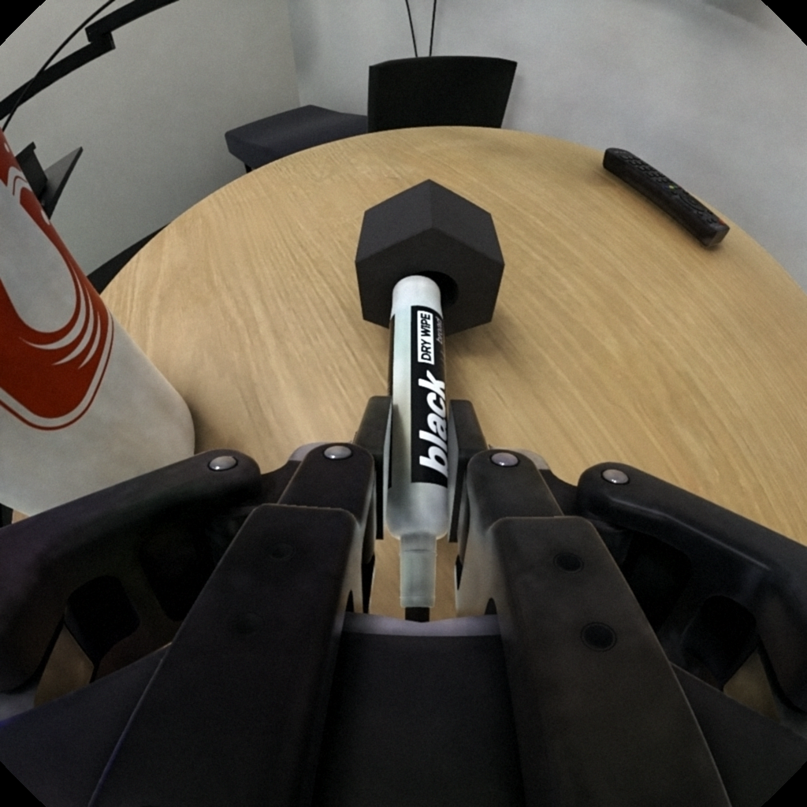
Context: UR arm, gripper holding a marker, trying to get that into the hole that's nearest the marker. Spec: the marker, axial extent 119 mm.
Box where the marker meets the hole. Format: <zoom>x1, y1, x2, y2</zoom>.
<zoom>250, 220, 510, 480</zoom>
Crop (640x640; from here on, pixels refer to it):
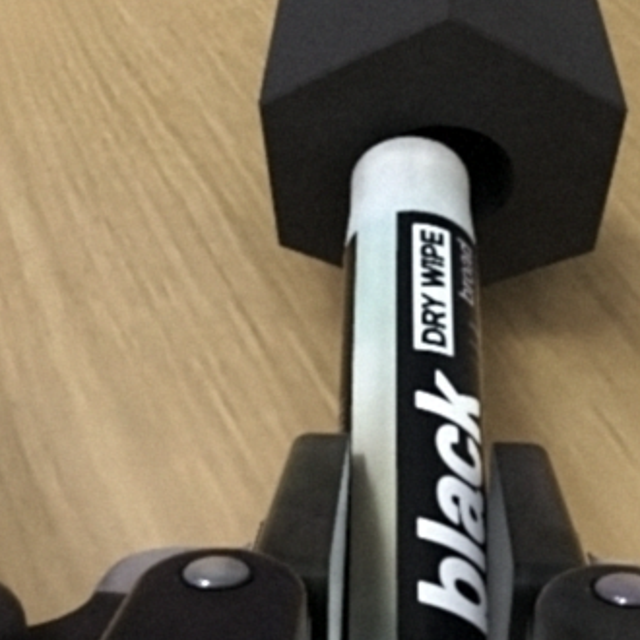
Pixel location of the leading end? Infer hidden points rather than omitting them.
(410, 181)
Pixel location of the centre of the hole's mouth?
(441, 181)
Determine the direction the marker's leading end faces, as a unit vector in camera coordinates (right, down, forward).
[0.02, -0.82, 0.57]
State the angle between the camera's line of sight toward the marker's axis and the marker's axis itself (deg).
38.6°
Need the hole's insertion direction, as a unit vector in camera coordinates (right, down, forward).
[0.02, -0.87, 0.50]
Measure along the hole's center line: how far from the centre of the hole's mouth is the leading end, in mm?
2.0 mm
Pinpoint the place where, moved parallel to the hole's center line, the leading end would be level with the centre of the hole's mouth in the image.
(410, 173)
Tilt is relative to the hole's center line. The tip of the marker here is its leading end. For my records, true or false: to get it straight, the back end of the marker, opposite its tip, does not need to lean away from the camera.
False
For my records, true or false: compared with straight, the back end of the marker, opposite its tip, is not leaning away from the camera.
True
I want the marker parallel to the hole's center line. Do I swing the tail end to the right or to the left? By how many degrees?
Left, 0.5°
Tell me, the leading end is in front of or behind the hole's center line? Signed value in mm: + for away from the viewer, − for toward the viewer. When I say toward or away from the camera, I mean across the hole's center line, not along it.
-1.9
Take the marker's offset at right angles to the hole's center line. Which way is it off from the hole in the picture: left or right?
Left
